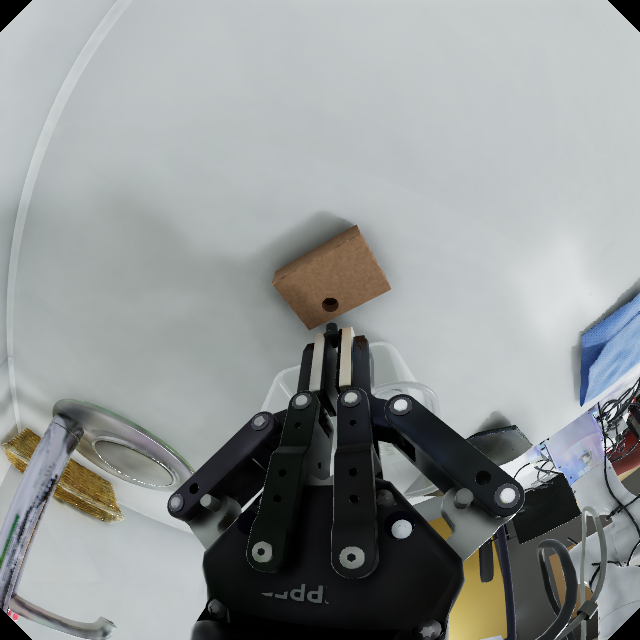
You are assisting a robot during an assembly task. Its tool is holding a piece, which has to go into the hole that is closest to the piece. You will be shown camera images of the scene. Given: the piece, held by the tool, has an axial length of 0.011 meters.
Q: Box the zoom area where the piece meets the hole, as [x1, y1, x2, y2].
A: [280, 270, 380, 370]
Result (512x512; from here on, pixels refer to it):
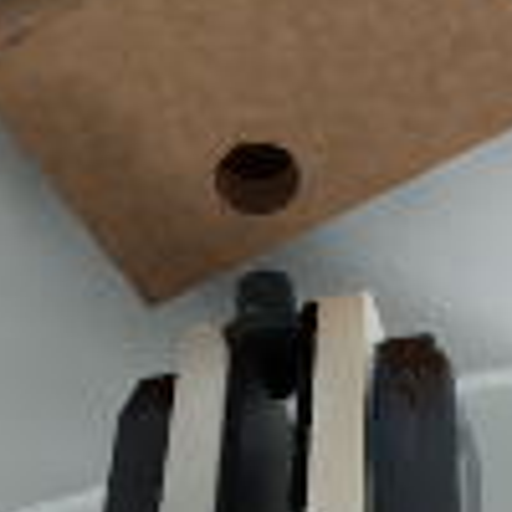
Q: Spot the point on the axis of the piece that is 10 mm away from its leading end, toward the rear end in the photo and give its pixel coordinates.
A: (271, 359)
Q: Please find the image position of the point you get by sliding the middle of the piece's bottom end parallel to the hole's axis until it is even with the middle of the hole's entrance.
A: (258, 218)
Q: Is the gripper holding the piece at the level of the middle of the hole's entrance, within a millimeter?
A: no
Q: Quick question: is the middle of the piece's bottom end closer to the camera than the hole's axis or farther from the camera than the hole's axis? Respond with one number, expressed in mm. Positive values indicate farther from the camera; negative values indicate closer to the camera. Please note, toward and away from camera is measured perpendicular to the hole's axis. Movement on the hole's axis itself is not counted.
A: 4.9
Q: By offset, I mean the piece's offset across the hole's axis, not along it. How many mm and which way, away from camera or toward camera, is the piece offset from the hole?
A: 4.9 mm away from the camera.
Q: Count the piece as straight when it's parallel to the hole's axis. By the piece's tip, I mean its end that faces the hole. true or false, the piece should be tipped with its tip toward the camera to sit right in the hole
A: false
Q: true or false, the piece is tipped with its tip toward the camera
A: true
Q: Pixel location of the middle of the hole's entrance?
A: (257, 179)
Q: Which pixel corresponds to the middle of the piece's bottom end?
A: (263, 285)
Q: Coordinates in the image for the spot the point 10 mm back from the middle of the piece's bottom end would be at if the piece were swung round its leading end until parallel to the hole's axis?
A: (267, 349)
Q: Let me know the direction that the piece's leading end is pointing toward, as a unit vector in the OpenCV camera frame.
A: [-0.05, -0.68, 0.74]
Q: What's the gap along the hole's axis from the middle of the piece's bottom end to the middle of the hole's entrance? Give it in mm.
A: 11.8 mm
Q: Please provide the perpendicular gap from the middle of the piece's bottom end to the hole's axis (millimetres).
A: 4.9
